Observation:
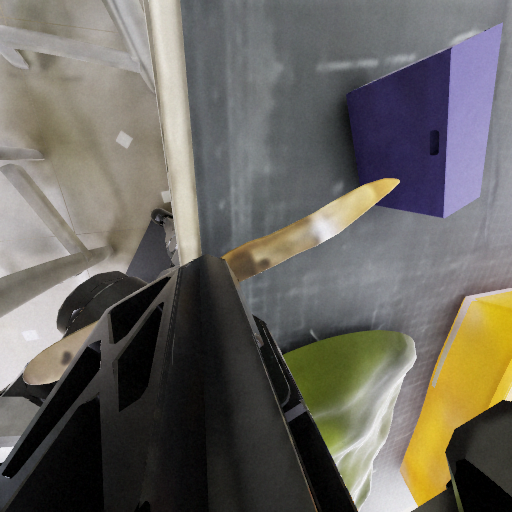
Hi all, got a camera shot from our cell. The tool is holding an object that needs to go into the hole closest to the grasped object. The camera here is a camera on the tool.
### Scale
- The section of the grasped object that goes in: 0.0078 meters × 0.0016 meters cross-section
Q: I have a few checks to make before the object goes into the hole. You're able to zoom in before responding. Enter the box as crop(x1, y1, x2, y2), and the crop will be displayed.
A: crop(262, 40, 512, 290)
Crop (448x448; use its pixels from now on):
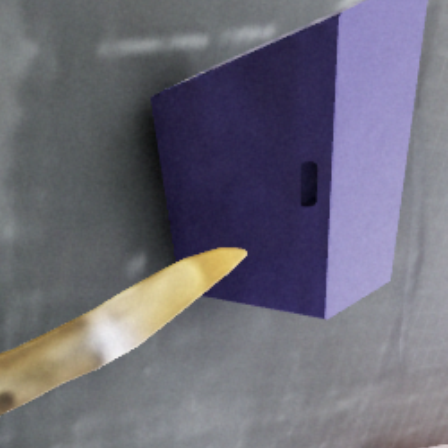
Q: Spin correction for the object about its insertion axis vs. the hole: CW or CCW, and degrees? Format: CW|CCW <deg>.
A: CW 20.8
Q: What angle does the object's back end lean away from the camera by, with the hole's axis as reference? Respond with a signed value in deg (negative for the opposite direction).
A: 10.3
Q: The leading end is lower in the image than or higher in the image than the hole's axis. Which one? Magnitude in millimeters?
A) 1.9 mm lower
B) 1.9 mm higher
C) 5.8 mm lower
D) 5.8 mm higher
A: C
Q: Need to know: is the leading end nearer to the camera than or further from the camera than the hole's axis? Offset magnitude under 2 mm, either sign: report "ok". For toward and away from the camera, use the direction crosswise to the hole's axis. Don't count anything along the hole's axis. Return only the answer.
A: Nearer
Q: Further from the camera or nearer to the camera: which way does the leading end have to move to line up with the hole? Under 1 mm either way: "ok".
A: Further
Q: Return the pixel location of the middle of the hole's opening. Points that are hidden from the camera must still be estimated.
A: (309, 184)
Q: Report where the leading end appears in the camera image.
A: (247, 249)
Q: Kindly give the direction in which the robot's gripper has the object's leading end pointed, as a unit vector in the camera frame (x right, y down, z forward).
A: [0.88, -0.46, -0.06]
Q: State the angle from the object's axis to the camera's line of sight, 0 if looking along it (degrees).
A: 55.5
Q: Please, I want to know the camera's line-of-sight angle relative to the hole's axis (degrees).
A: 38.1
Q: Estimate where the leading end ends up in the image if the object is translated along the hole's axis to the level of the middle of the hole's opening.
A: (350, 191)
